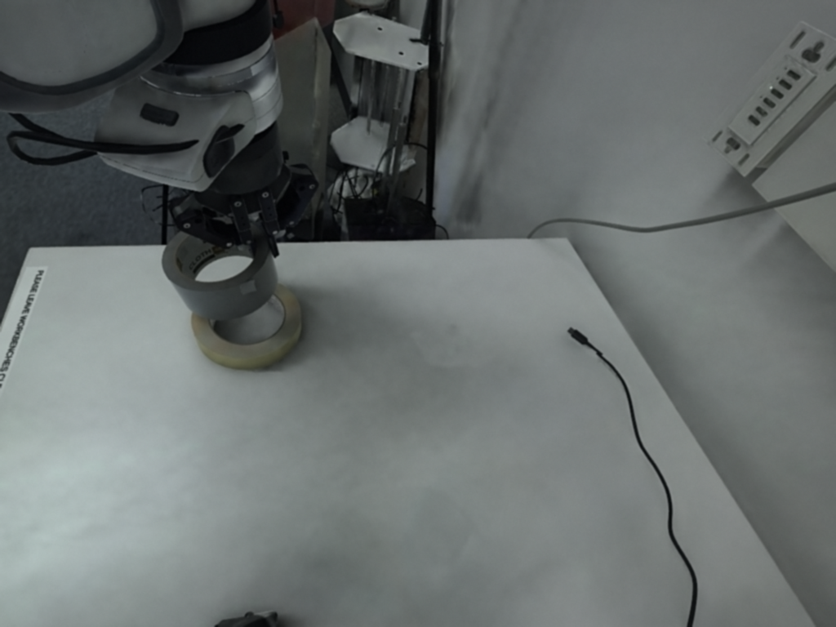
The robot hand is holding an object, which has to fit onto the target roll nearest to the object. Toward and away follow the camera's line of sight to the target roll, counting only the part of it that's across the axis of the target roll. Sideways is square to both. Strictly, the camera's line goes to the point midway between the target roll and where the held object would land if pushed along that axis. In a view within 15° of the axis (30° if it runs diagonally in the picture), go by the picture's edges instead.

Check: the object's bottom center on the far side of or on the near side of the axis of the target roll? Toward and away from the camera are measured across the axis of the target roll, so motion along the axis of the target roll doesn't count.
Far side

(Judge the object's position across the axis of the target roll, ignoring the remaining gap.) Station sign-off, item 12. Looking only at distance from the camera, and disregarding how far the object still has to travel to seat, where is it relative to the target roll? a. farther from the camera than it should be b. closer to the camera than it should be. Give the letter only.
a

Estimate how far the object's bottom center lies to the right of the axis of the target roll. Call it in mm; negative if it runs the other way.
-11.5

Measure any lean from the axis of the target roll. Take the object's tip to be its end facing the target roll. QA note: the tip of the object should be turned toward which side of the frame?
Left

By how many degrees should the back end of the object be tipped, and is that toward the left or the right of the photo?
9°, toward the right.

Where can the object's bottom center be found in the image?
(230, 282)

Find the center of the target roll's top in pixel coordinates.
(248, 314)

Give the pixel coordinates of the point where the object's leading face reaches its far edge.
(225, 249)

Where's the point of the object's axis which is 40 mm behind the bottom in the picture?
(219, 257)

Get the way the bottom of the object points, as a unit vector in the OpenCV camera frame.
[-0.08, 0.56, 0.83]

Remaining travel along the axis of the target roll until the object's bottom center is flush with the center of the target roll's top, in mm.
26.2 mm

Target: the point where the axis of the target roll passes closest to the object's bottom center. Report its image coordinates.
(245, 300)

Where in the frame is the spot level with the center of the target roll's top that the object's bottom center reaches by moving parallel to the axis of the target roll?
(233, 296)

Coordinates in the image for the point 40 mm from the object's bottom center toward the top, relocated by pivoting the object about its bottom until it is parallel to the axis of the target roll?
(225, 256)
